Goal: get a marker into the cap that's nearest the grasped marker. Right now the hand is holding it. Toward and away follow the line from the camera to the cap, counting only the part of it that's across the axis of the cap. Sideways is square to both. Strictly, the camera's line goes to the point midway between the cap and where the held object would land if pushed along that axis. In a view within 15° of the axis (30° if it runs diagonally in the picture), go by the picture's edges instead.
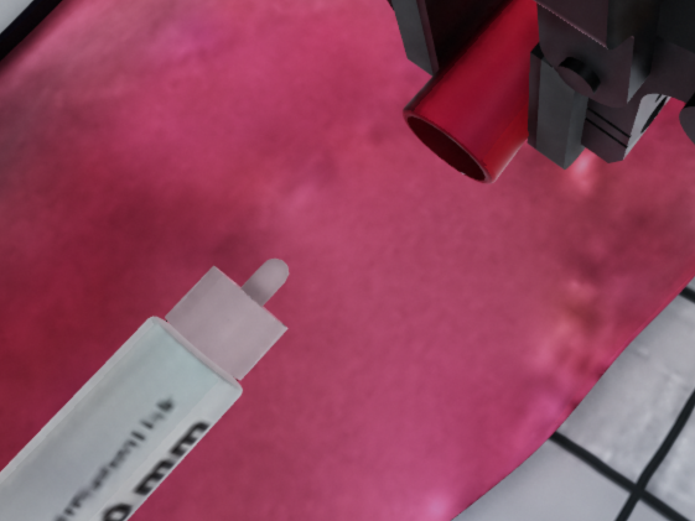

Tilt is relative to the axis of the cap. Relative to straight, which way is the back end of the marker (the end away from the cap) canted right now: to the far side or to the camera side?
Far side

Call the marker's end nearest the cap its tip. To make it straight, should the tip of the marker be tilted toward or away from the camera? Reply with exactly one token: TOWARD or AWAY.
AWAY

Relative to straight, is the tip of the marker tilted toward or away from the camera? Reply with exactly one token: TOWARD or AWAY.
TOWARD

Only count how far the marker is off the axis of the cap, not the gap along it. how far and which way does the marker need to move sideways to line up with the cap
7 mm right

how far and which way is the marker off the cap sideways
7 mm left

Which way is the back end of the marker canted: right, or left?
It's canted left.

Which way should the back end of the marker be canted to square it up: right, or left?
It should be canted right.

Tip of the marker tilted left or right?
Right

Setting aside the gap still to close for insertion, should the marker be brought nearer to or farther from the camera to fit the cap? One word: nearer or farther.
farther

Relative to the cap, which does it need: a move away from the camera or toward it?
away

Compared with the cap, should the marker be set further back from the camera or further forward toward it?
Further back
